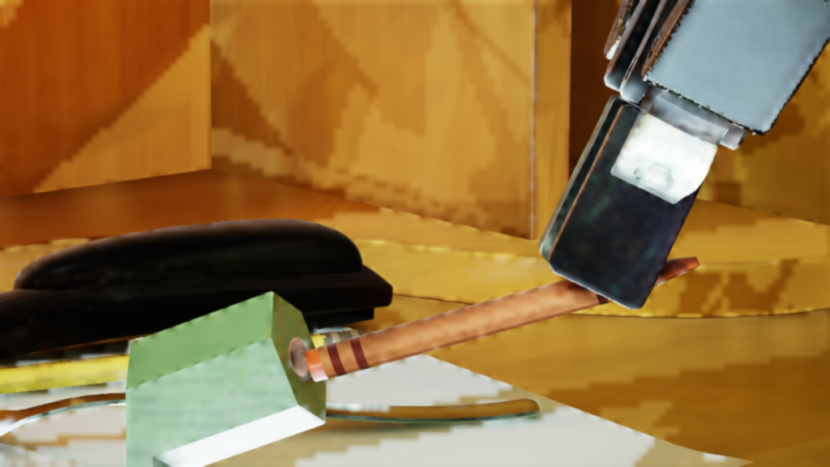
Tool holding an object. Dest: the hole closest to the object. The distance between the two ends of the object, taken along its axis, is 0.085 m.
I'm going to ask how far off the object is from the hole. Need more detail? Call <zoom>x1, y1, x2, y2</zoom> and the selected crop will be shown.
<zoom>210, 157, 520, 467</zoom>
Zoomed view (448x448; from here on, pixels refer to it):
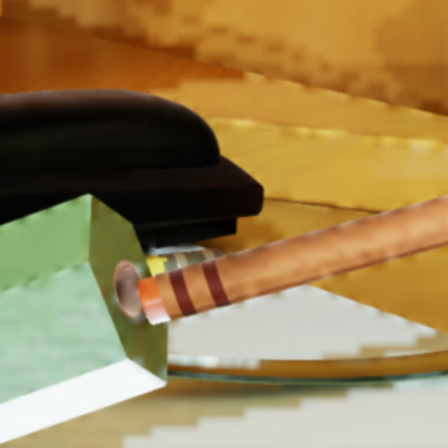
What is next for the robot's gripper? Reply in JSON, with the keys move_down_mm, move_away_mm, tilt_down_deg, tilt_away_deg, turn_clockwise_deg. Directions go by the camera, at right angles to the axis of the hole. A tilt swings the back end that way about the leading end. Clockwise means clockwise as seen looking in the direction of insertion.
{"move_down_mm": -2.6, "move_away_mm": 2.8, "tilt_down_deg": -4, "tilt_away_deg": -15, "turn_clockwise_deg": 0}
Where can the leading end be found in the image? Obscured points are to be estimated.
[142, 303]
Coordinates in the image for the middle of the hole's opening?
[129, 289]
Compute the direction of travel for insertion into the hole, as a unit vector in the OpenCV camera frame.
[-0.91, 0.33, 0.25]
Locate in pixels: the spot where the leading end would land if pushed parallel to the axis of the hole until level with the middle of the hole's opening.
[129, 307]
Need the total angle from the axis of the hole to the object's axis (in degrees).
15.6
